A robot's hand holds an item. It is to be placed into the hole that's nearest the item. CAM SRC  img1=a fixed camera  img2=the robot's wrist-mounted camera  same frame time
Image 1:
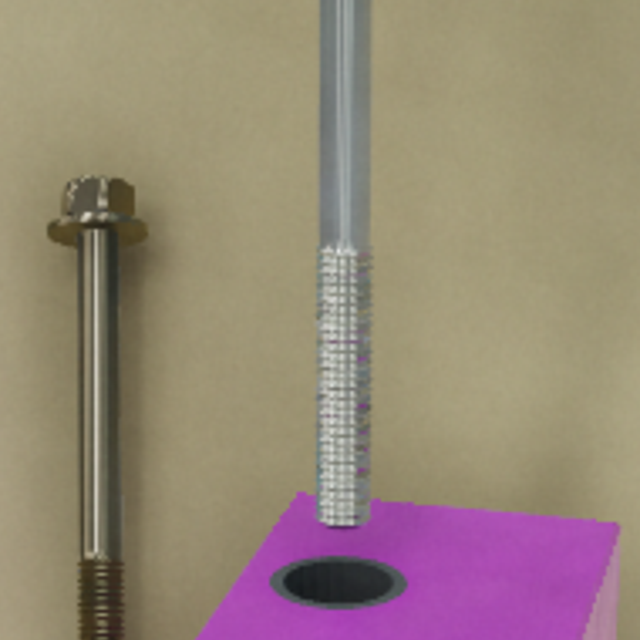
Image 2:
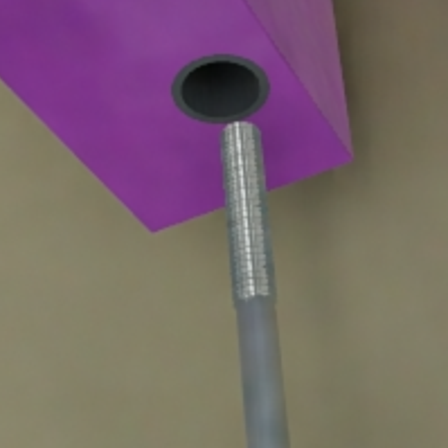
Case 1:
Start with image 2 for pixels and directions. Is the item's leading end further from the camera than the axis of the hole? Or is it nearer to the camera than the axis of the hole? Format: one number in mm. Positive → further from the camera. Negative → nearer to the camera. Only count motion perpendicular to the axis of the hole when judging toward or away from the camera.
3
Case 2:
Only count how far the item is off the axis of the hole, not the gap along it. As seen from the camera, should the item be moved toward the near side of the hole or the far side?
near
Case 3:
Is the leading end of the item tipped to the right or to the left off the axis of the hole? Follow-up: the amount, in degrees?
left, 1°
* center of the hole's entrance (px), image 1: x=338, y=582
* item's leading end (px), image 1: x=343, y=523
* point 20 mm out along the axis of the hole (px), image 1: x=341, y=355
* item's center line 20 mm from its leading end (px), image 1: x=344, y=296
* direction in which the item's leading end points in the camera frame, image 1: [0.00, 0.96, 0.30]
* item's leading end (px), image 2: x=239, y=131
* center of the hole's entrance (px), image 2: x=220, y=90
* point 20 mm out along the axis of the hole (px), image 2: x=228, y=226
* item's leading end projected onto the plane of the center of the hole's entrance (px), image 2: x=238, y=106
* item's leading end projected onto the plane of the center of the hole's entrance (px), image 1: x=342, y=565
